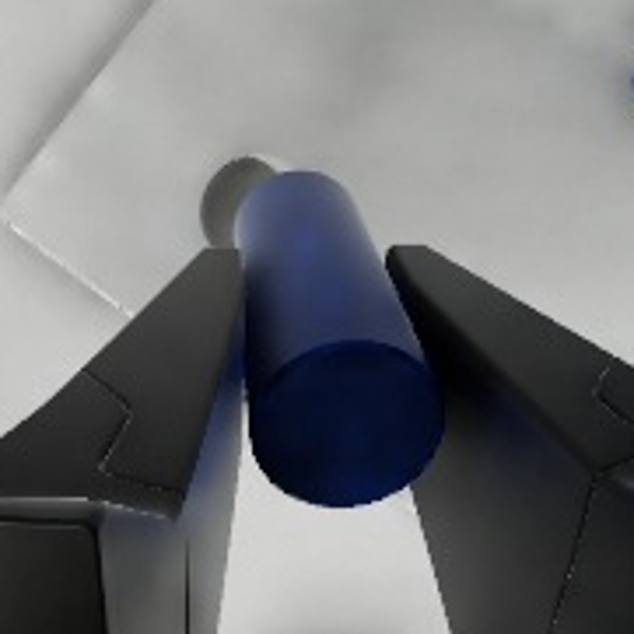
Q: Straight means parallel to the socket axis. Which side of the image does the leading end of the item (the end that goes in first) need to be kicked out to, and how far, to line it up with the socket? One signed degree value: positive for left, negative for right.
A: 9°
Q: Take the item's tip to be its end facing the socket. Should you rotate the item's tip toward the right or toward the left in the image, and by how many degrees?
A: Toward the left, 9°
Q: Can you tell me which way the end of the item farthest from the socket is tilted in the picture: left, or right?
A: Left
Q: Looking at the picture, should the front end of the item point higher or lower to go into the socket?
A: lower
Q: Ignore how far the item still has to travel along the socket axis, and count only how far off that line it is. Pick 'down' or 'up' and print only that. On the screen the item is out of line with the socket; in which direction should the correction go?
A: up
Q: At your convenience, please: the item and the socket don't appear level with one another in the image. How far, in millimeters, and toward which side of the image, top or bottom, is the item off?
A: Toward the bottom, 0.8 mm
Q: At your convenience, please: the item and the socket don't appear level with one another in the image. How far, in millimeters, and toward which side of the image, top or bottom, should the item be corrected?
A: Toward the top, 0.8 mm
